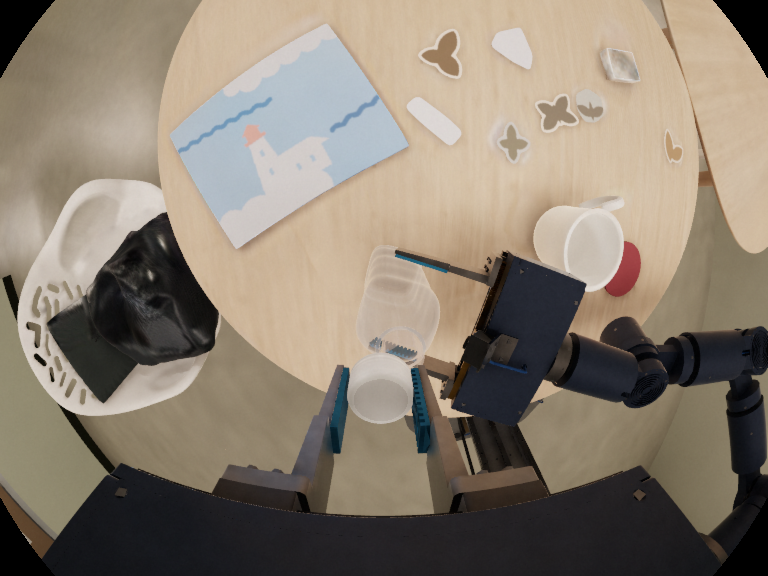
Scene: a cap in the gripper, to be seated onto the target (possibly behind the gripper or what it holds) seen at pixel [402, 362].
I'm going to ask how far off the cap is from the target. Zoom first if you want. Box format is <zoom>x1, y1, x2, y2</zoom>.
<zoom>330, 290, 470, 430</zoom>
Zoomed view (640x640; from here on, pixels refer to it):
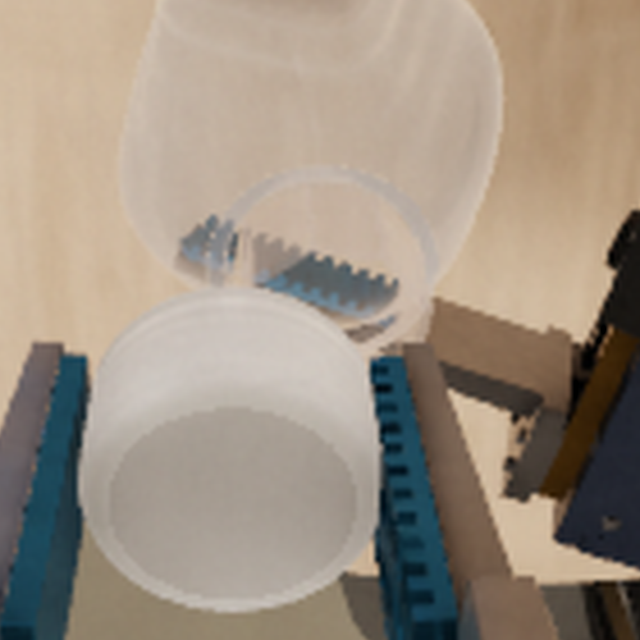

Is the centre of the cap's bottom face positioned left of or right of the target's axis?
Left

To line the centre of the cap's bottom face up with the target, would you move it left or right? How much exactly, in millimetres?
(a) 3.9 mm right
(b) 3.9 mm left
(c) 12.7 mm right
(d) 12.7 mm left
c

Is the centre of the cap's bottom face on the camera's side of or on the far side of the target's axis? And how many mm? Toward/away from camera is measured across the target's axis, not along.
Camera's side, 5.3 mm

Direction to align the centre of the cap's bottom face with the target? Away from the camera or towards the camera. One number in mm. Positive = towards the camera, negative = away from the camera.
-5.3

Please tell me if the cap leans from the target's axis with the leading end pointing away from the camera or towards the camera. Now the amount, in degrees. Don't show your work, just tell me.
Away, 2°

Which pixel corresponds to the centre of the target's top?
[331, 331]

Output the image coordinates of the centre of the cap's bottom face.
[232, 396]

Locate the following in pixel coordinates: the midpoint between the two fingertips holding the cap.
[231, 410]

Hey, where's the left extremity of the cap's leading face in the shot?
[98, 401]

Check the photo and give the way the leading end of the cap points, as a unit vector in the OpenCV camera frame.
[-0.01, -0.29, 0.96]

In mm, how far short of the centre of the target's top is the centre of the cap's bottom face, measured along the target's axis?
21.3 mm

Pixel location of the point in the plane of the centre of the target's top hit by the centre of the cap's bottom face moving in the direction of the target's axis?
[233, 302]
